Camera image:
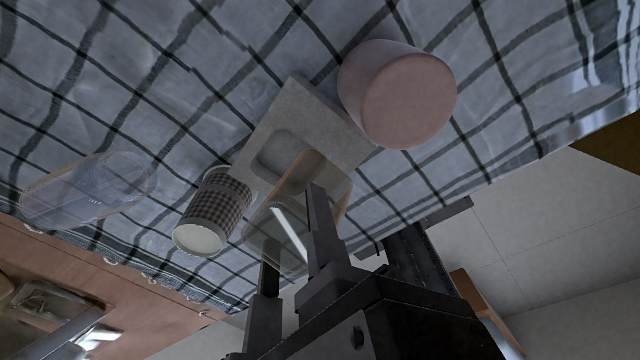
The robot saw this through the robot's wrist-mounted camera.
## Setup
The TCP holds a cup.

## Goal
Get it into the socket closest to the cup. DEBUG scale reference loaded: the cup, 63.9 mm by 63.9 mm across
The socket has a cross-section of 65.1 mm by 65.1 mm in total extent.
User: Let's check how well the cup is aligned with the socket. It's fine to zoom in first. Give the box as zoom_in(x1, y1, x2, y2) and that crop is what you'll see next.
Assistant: zoom_in(200, 80, 450, 330)
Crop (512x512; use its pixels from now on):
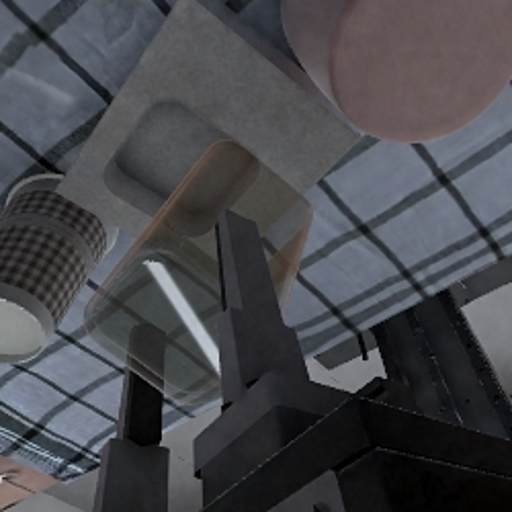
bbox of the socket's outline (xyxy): [94, 86, 270, 244]
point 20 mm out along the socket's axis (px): (175, 194)
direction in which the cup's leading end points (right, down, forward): [0.20, -0.41, 0.89]
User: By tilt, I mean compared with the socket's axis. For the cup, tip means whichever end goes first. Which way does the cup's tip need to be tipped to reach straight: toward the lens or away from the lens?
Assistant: Toward the lens, by 5.7°.
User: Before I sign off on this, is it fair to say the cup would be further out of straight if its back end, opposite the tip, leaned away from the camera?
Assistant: No
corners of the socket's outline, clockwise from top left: (161, 86), (270, 164), (196, 244), (94, 182)
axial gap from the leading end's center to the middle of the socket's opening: 9.5 mm
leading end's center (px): (235, 213)
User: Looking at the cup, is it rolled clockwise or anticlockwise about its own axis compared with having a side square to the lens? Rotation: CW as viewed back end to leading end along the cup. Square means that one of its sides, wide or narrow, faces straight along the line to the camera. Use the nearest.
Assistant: clockwise
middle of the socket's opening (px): (180, 174)
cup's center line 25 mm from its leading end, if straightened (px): (234, 243)
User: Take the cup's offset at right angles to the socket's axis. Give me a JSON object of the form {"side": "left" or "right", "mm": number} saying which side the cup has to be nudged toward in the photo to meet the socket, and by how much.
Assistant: {"side": "left", "mm": 30.8}
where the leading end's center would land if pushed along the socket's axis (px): (236, 204)
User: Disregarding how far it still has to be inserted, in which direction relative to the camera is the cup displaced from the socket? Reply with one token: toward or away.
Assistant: away
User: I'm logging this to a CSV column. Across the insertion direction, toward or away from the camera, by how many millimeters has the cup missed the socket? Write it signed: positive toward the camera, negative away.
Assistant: -13.0
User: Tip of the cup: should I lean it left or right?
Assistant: Left.
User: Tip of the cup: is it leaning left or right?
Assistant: Right.
